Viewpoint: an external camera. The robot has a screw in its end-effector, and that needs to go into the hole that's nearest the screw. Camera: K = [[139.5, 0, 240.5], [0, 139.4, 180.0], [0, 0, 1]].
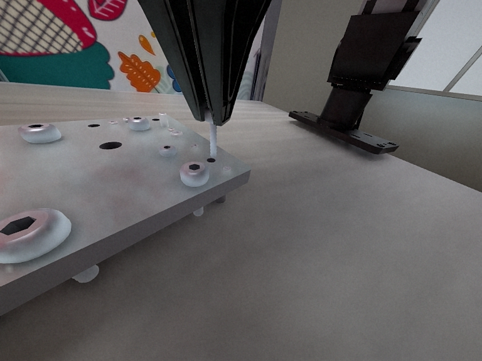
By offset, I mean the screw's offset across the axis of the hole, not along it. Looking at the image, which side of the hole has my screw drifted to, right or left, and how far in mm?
Right, 1.3 mm
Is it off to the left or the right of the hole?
right
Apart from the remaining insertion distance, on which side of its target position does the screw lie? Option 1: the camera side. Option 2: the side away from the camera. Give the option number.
2
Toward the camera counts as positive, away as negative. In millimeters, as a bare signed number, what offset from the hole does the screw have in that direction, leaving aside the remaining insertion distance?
-1.7
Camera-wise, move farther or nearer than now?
Nearer
